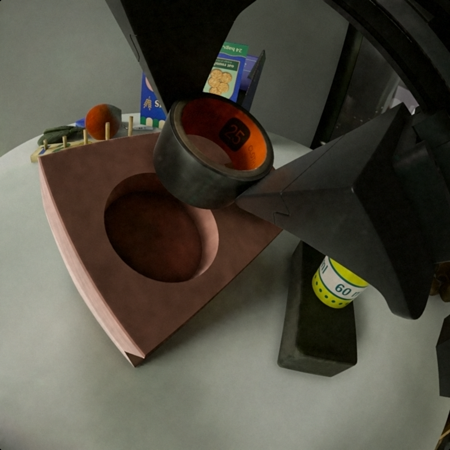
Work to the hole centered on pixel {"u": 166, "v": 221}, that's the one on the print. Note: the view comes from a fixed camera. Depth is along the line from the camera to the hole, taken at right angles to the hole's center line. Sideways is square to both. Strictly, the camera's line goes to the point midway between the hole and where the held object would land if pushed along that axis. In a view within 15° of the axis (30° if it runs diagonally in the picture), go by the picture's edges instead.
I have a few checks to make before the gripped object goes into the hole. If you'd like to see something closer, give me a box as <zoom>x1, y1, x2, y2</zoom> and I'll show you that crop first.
<zoom>0, 80, 270, 350</zoom>
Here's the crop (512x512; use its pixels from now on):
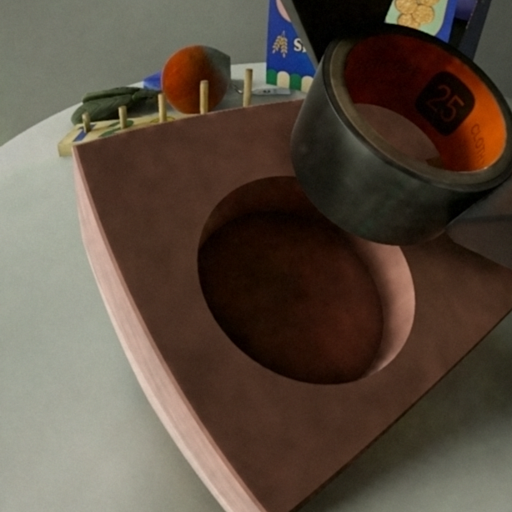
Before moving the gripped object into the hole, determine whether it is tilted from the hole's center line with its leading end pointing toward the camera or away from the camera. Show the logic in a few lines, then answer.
Leading end at (381, 161)
20 mm back along its center line: (420, 112)
If it were straight, that would be at (428, 106)
The difference has a component of 8.0 px toward the camera
At about 2.12 px/mm, that's 8.0 / 2.12 = 3.8 mm
Its rear end leans asin(3.8 / 20) = 11° that way, so its leading end points away from the camera
=> away
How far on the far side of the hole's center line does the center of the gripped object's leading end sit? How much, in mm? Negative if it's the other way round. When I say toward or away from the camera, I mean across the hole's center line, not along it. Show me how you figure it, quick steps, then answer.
Leading end at (381, 161), hole at (315, 269)
Gap along the axis ≈ 11.5 mm
Pushed straight in, it lands at (359, 188)
Its miss has a component of 90.1 px away from the camera
Scale that way ≈ 3.05 px/mm
Offset = 90.1 / 3.05 = 29.5 mm
=> 29.5
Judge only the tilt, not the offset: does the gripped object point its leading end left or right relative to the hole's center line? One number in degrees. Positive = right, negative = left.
1
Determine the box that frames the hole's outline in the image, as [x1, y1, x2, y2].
[197, 176, 414, 383]
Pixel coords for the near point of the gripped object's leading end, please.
(329, 224)
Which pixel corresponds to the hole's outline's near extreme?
(250, 361)
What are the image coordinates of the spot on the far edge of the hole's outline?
(365, 204)
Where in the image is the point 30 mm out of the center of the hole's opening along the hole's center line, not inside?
(384, 187)
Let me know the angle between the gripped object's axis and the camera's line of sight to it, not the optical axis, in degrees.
42°
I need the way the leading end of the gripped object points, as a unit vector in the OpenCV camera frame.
[-0.49, 0.33, 0.81]
